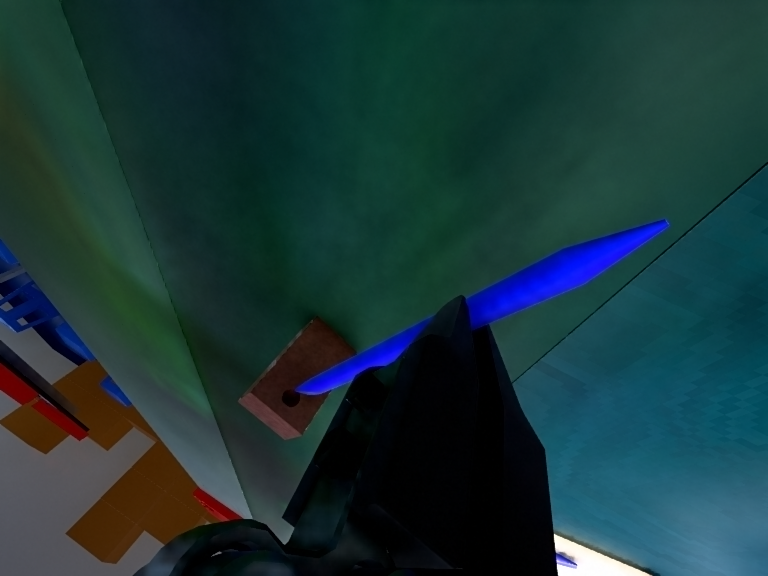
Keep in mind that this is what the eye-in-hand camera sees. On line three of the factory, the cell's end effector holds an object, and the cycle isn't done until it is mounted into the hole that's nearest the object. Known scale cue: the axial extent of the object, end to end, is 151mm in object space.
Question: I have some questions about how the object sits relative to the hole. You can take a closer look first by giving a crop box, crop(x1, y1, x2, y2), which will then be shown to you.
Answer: crop(250, 340, 350, 440)
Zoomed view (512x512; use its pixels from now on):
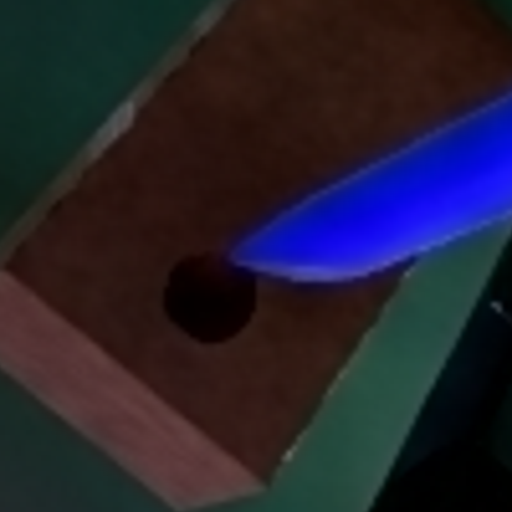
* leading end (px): [265, 268]
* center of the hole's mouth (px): [211, 294]
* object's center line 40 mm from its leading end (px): [467, 174]
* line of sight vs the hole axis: 22°
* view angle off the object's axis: 25°
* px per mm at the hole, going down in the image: 10.1
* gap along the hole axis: 8.7 mm
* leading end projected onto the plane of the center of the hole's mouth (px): [232, 285]

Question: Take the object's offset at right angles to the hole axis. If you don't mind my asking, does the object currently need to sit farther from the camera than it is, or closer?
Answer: closer

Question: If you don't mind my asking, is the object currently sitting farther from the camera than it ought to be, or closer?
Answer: farther

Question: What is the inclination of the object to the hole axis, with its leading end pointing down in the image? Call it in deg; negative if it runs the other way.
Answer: -1
